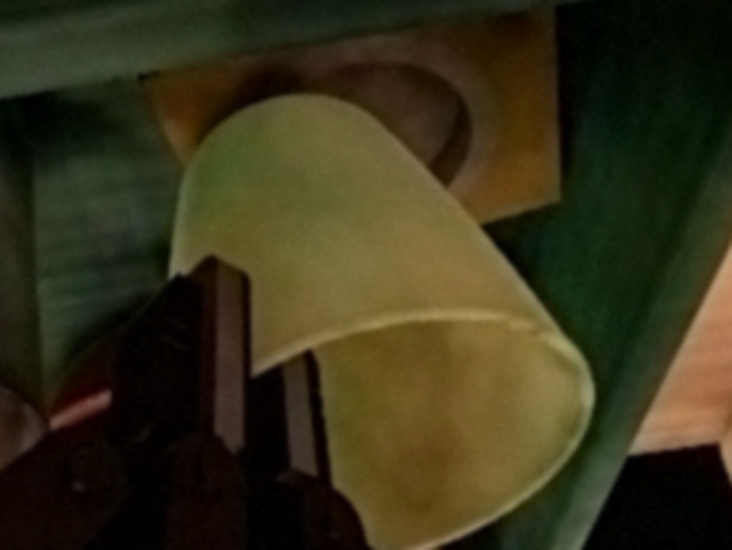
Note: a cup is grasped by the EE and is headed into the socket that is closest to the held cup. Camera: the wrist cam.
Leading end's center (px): (287, 182)
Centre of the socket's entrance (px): (356, 157)
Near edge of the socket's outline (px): (336, 67)
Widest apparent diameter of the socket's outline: 238 px
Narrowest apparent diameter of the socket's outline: 167 px
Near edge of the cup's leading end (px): (260, 98)
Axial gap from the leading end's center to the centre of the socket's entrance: 5 mm
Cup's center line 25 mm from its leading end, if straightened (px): (304, 257)
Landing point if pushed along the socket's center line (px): (284, 169)
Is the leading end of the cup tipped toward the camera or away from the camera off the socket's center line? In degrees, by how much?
5 deg away
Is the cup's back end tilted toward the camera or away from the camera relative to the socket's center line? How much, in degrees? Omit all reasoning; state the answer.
5 deg toward
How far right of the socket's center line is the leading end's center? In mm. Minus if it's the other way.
-18
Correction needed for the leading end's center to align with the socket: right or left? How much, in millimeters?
18 mm right
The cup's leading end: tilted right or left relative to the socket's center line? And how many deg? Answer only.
4 deg left
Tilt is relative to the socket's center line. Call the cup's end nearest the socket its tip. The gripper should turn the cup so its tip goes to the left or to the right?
So the tip goes to the right.
